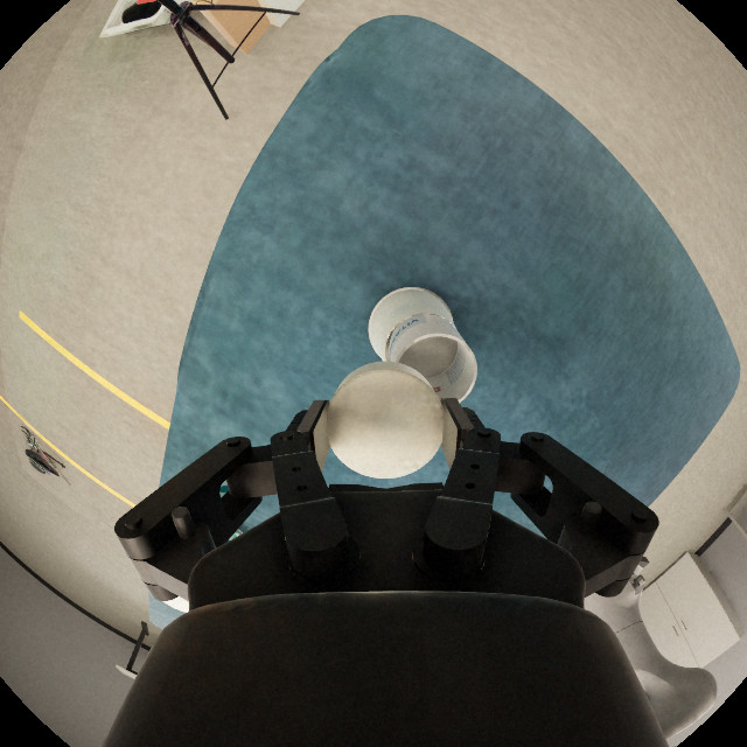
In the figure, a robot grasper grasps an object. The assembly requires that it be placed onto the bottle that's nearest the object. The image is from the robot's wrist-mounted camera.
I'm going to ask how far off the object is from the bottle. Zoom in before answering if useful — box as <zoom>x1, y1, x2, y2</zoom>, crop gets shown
<zoom>210, 240, 520, 550</zoom>
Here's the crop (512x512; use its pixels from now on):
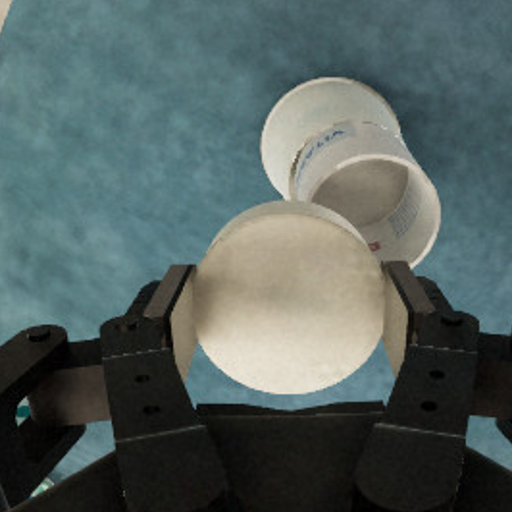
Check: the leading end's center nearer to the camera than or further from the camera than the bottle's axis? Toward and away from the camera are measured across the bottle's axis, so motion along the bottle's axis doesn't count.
further
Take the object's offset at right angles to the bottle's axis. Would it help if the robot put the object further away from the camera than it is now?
No
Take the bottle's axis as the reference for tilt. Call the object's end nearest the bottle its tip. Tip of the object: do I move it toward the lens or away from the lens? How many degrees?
Toward the lens, 9°
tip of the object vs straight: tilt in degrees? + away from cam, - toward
+9°
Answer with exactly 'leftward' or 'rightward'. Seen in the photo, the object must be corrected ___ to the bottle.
rightward
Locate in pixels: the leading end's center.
[288, 285]
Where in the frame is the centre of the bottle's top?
[372, 222]
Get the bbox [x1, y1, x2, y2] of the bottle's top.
[300, 153, 440, 284]
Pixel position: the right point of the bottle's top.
[440, 207]
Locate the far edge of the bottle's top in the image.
[382, 282]
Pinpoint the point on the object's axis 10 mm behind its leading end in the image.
[288, 298]
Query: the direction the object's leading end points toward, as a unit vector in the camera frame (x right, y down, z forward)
[0.03, -0.27, 0.96]
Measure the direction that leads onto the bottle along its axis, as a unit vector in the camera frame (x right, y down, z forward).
[0.01, -0.41, 0.91]
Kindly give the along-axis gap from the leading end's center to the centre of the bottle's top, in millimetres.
24.6 mm
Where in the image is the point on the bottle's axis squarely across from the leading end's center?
[385, 256]
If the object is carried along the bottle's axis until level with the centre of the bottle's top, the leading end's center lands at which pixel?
[286, 248]
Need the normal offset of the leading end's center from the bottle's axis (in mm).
30.4 mm
